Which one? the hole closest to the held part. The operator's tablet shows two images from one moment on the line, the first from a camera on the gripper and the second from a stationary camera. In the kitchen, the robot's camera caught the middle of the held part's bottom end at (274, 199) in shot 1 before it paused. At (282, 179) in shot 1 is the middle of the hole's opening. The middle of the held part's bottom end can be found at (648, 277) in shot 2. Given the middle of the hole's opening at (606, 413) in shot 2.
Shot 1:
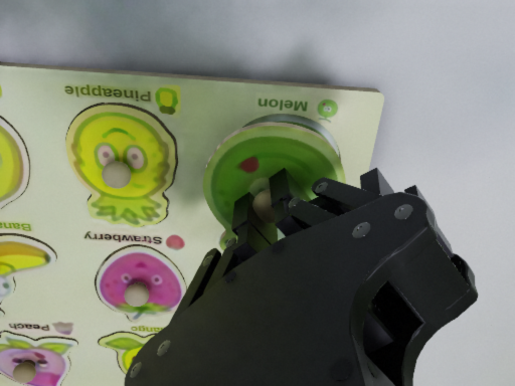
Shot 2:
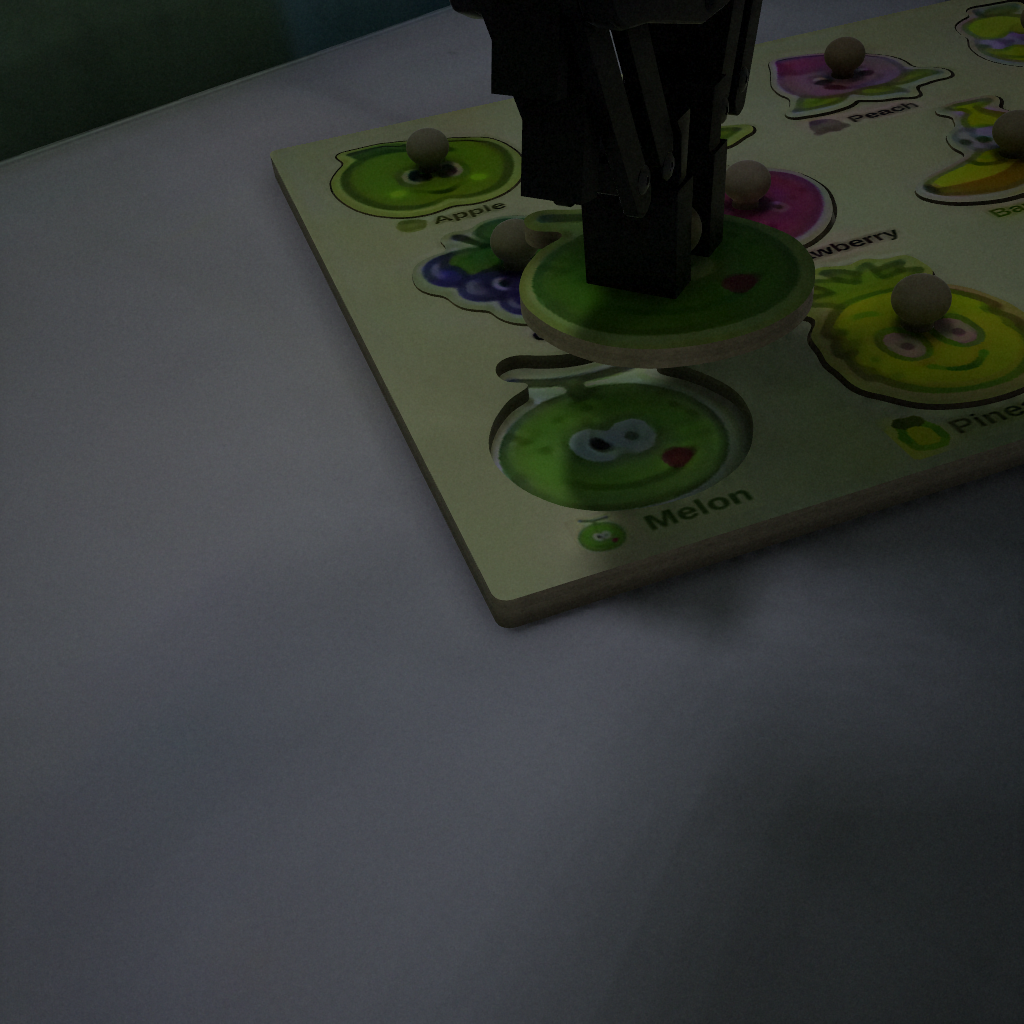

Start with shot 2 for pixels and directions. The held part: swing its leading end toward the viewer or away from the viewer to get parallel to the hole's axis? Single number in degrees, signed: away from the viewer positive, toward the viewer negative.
1

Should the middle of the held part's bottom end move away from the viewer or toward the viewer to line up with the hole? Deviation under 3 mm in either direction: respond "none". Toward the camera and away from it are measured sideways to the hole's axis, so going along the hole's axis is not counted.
away

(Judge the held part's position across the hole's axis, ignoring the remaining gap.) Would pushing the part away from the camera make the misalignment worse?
No

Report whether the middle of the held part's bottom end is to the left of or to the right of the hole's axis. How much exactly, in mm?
8.9 mm right

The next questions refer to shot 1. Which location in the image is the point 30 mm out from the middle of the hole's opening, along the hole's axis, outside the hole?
(286, 211)

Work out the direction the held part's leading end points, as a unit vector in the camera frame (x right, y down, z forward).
[0.00, -0.48, 0.87]

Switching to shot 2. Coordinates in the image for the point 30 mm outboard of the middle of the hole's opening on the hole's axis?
(602, 289)

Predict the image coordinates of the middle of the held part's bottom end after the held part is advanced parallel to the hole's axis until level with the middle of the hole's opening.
(649, 426)

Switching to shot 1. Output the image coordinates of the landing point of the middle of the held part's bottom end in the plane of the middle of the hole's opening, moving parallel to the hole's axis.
(270, 162)
